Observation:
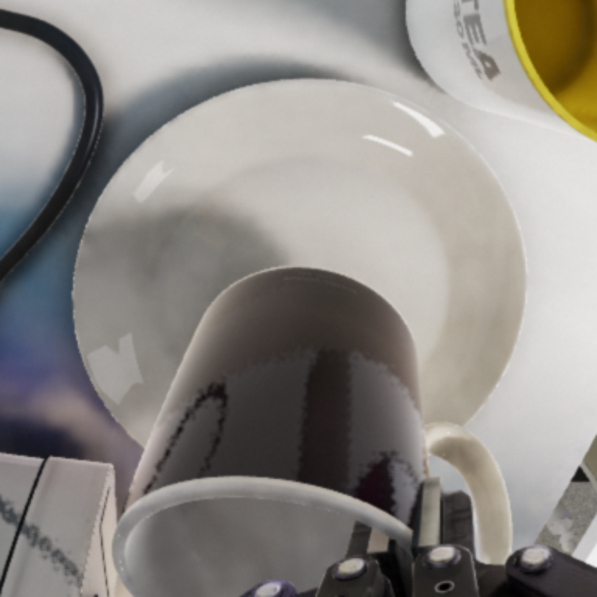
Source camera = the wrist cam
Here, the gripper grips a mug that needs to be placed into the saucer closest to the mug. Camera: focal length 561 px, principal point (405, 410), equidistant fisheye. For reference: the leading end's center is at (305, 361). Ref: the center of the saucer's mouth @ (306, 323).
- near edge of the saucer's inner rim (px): (272, 88)
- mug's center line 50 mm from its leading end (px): (289, 454)
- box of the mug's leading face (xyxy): [198, 264, 415, 439]
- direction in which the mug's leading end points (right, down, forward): [-0.03, -0.66, 0.75]
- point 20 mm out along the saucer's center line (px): (310, 347)
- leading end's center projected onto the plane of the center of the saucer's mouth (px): (303, 347)
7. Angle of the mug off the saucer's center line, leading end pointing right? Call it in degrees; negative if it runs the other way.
12
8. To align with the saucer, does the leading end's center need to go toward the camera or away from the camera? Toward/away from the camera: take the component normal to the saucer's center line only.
toward
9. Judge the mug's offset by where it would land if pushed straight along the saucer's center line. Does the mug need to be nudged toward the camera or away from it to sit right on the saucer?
Toward it
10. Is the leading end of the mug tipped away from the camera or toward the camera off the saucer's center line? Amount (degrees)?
toward, 6°
